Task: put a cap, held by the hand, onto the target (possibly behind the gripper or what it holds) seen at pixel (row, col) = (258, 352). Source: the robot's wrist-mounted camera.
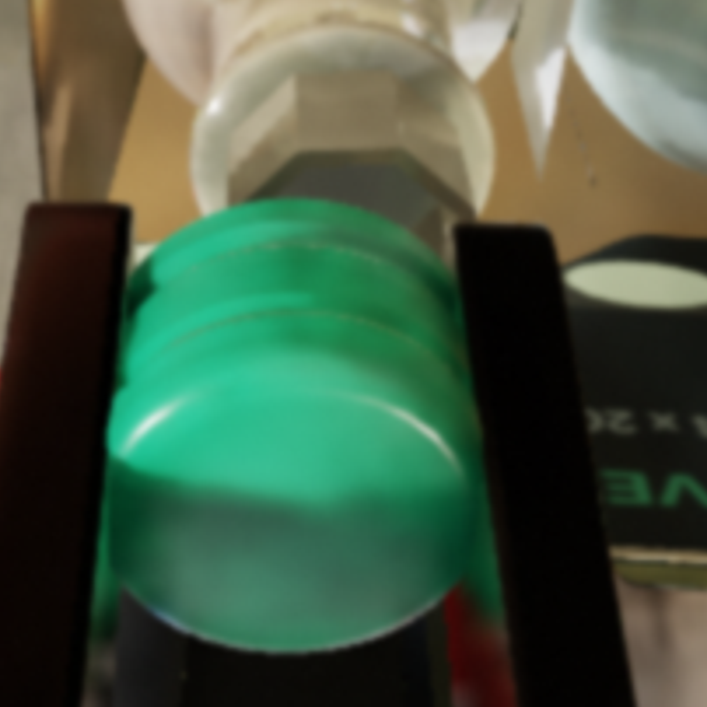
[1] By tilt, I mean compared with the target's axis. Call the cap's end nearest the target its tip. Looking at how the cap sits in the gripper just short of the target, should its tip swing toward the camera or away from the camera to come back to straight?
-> Its tip should swing 5° away from the camera.
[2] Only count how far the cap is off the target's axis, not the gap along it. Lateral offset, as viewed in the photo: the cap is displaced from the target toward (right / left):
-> Left
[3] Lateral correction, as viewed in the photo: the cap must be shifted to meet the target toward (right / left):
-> Right
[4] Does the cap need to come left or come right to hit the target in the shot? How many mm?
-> Right, 4.9 mm
